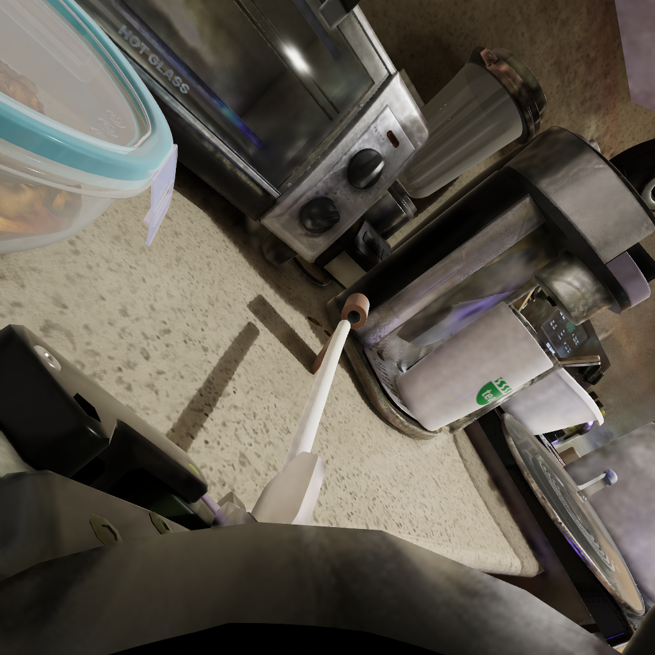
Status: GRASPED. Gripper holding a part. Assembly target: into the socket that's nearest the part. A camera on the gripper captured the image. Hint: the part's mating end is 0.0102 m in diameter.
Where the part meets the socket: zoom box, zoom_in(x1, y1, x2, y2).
zoom_in(300, 270, 400, 370)
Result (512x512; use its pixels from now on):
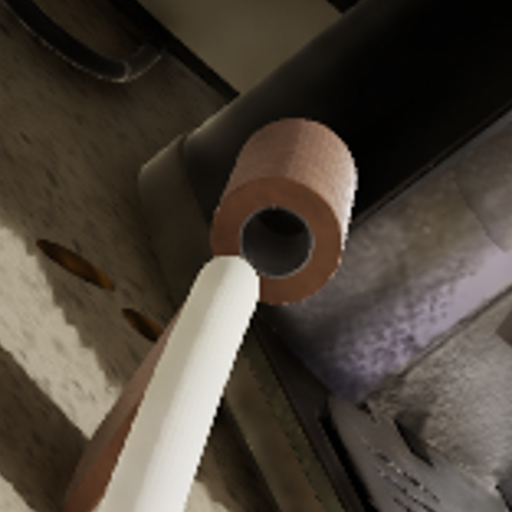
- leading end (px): [230, 282]
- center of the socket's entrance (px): [276, 242]
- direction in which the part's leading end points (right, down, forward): [0.20, -0.34, 0.92]
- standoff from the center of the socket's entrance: 14 mm
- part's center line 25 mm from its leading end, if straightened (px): [212, 334]
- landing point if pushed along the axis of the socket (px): [239, 256]
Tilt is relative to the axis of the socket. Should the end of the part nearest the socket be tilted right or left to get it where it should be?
left
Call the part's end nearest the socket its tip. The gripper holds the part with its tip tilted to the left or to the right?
The tip is tilted to the right.
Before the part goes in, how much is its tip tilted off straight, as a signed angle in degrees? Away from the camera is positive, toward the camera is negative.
-3°
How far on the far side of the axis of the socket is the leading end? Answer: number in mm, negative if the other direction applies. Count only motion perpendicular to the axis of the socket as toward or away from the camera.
4
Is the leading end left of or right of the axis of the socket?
left
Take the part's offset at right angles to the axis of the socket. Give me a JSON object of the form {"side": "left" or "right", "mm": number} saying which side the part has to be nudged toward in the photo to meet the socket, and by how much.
{"side": "right", "mm": 5}
